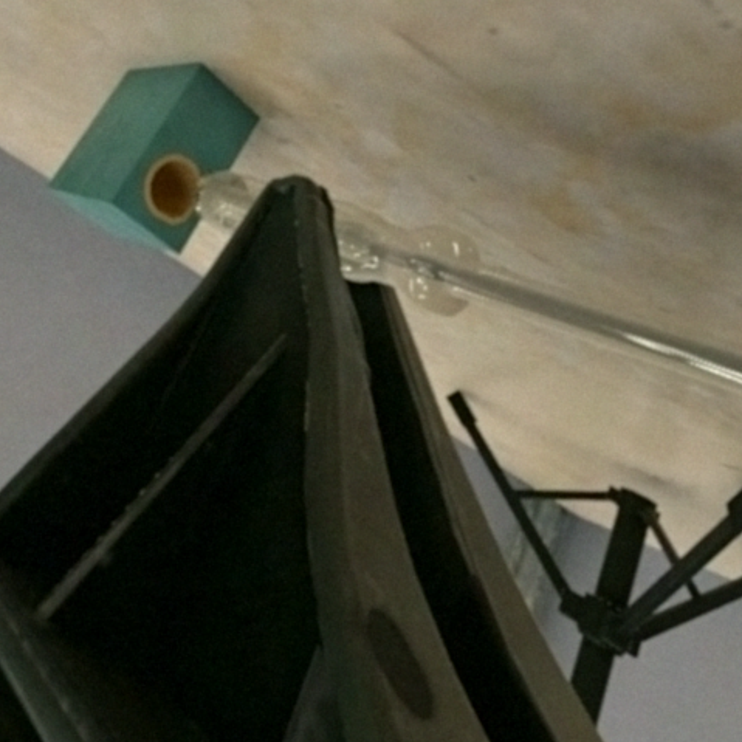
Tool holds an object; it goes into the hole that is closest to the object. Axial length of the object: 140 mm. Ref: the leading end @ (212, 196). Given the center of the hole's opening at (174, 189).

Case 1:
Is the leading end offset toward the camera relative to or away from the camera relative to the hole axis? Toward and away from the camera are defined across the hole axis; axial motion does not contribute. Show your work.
Leading end at (212, 196), hole at (174, 189)
Gap along the axis ≈ 28.9 mm
Pushed straight in, it lands at (154, 186)
Its miss has a component of 19.5 px toward the camera
Scale that way ≈ 3.05 px/mm
Offset = 19.5 / 3.05 = 6.4 mm
Answer: Toward
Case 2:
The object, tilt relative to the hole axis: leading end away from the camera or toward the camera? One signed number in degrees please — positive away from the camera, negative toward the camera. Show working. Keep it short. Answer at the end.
If it were straight, the object would be seen about 35° from end-on
It's seen about 32° from end-on
Its back end leans 35 - 32 = 3° toward the camera, so its leading end points away from the camera
Answer: 3
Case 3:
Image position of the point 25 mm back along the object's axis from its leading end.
(271, 215)
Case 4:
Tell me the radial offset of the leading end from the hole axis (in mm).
6.4 mm
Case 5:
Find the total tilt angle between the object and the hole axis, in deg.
5 degrees
